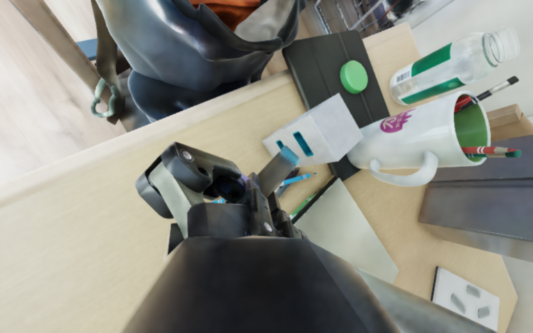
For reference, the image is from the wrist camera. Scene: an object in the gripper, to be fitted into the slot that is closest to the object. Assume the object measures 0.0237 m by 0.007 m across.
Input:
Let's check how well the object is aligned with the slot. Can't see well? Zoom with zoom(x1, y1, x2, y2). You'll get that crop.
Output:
zoom(240, 100, 340, 200)
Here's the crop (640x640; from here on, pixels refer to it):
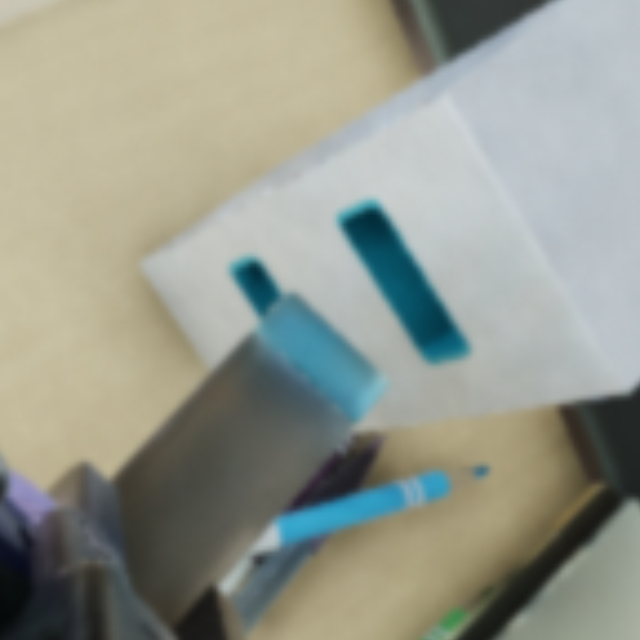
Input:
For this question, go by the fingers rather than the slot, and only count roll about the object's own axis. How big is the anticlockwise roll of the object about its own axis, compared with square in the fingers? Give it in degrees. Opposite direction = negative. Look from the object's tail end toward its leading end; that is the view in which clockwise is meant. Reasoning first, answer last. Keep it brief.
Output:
Across its leading end, its midline runs from [286, 292] to [387, 387]
Square in the fingers, that would run from [292, 288] to [380, 390]
So it's rolled about 12° anticlockwise
=> 12
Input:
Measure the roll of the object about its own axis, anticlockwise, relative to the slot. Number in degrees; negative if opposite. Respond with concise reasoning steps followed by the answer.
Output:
Across its leading end, its midline runs from [286, 292] to [387, 387]
Matched to the slot, that would run from [293, 287] to [379, 390]
So it's rolled about 13° anticlockwise
=> 13
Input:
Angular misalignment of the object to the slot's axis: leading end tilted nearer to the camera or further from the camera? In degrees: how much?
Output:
0 deg
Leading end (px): [337, 339]
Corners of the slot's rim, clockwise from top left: [338, 222], [378, 204], [468, 348], [425, 358]
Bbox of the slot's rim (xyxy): [338, 204, 468, 358]
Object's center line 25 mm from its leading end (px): [247, 439]
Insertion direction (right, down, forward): [0.73, -0.58, 0.36]
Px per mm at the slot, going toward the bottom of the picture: 5.7
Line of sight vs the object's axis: 60 deg
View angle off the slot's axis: 56 deg
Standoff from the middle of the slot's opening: 16.9 mm
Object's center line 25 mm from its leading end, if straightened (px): [232, 424]
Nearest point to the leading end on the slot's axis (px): [336, 337]
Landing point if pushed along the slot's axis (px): [402, 287]
